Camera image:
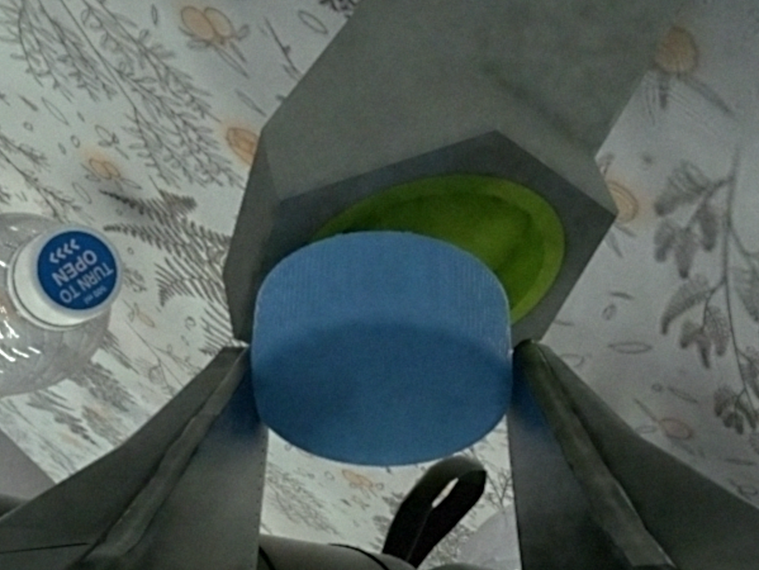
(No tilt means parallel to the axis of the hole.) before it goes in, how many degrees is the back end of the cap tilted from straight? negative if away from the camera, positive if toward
+3.4°
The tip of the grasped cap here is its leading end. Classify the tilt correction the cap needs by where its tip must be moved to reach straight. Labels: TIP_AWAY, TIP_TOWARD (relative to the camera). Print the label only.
TIP_TOWARD
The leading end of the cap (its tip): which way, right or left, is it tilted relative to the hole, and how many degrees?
Right, 12.9°
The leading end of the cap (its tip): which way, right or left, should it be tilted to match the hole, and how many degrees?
Left, 12.9°
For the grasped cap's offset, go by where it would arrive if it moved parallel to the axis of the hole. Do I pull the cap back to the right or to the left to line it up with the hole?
right
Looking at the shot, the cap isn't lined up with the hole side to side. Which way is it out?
Left
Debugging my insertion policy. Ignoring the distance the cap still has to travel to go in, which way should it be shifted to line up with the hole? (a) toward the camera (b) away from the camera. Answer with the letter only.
b
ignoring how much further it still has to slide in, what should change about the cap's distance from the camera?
make it farther
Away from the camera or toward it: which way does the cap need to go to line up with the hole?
away
